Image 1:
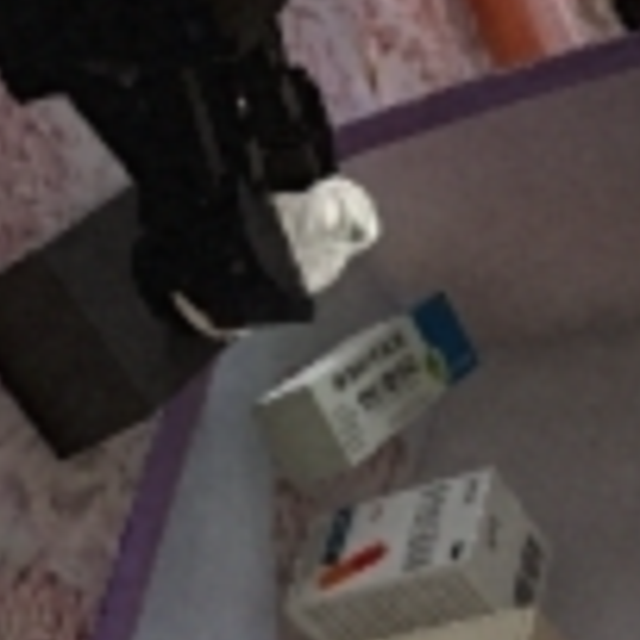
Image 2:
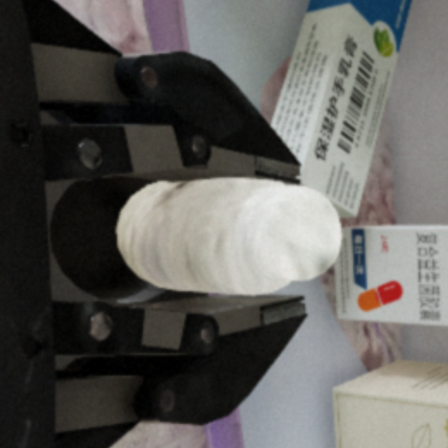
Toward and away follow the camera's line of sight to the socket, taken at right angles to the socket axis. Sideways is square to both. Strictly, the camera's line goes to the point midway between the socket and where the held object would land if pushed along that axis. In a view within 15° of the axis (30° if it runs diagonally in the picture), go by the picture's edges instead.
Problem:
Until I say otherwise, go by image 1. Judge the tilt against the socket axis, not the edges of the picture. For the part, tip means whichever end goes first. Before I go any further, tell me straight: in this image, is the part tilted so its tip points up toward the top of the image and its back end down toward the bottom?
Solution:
No

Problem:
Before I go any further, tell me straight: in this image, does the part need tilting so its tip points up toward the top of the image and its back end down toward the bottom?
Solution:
Yes

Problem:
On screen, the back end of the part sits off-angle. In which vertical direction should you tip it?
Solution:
Down

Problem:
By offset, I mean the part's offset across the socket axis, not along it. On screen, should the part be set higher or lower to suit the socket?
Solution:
higher

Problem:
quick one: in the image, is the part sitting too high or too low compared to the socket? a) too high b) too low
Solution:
b

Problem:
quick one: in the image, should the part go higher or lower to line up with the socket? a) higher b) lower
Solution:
a

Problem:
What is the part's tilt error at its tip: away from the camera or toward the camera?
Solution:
The tip is off by 2° away from the camera.

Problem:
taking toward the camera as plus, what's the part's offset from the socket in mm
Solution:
-4 mm
